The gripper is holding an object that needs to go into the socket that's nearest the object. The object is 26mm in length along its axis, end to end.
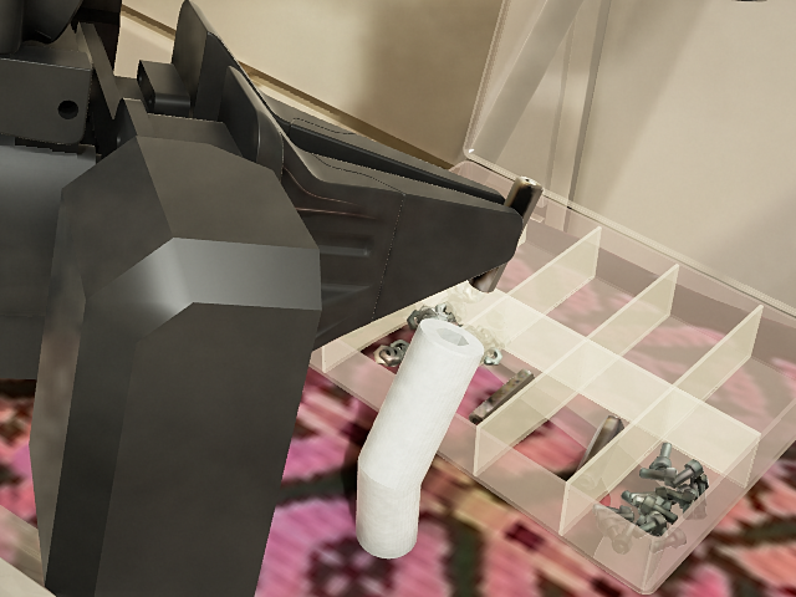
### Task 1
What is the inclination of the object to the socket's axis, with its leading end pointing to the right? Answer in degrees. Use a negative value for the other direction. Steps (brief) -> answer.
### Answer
Leading end at [479, 287]
20 mm back along its center line: [518, 207]
If it were straight, that would be at [517, 206]
The difference has a component of 1.4 px to the right
At about 4.68 px/mm, that's 1.4 / 4.68 = 0.3 mm
Its rear end leans asin(0.3 / 20) = 1° that way, so its leading end points to the left
Final answer: -1

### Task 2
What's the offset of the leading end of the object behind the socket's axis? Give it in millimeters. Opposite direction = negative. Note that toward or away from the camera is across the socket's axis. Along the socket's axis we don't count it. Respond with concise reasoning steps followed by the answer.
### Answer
Leading end at [479, 287], socket at [452, 336]
Gap along the axis ≈ 12.1 mm
Pushed straight in, it lands at [457, 333]
Its miss has a component of 5.3 px away from the viewer
Scale that way ≈ 1.59 px/mm
Offset = 5.3 / 1.59 = 3.3 mm
Final answer: +3.3

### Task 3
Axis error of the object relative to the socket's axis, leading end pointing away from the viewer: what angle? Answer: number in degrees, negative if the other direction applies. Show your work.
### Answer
If it were straight, the object would be seen about 72° from end-on
It's seen about 72° from end-on
Its rear end leans 72 - 72 = 0°
Final answer: 0

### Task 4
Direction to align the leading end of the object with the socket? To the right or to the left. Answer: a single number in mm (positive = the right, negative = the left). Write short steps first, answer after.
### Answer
Leading end at [479, 287], socket at [452, 336]
Gap along the axis ≈ 12.1 mm
Pushed straight in, it lands at [457, 333]
Its miss has a component of 3.5 px to the right
Scale that way ≈ 4.52 px/mm
Offset = 3.5 / 4.52 = 0.8 mm
Final answer: -0.8
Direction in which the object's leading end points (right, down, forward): [-0.40, 0.85, 0.34]
